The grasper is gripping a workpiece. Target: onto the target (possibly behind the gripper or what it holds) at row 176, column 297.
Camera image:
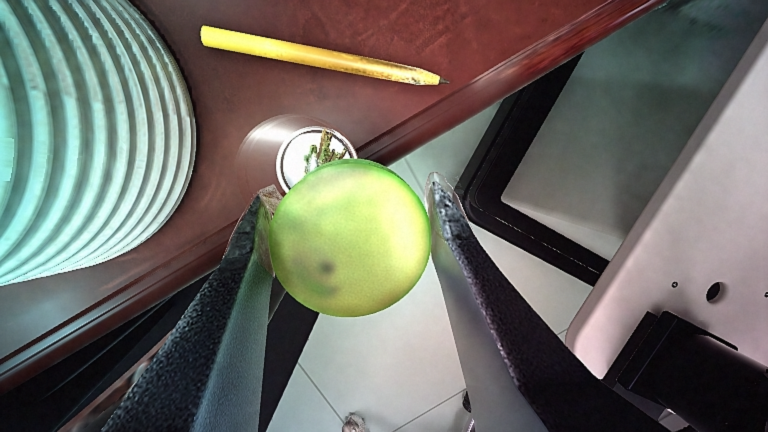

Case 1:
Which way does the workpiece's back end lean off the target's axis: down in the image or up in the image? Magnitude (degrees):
Down, 4 degrees
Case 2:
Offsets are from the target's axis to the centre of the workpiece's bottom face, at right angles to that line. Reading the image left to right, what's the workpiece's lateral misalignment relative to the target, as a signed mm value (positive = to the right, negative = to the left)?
+20 mm
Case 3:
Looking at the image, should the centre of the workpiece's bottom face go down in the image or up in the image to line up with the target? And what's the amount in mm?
Up, 18 mm
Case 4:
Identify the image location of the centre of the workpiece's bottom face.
(352, 229)
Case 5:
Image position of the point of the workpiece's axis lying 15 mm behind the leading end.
(353, 243)
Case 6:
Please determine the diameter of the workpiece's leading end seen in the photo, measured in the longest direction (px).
141 px
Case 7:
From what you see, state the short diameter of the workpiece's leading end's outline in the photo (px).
133 px
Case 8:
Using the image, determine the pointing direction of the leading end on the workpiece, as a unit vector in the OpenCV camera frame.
[-0.12, -0.26, 0.96]
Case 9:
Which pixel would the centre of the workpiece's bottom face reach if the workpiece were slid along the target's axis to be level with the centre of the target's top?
(352, 222)
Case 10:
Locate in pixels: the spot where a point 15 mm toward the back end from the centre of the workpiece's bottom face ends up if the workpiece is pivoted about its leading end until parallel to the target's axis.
(353, 240)
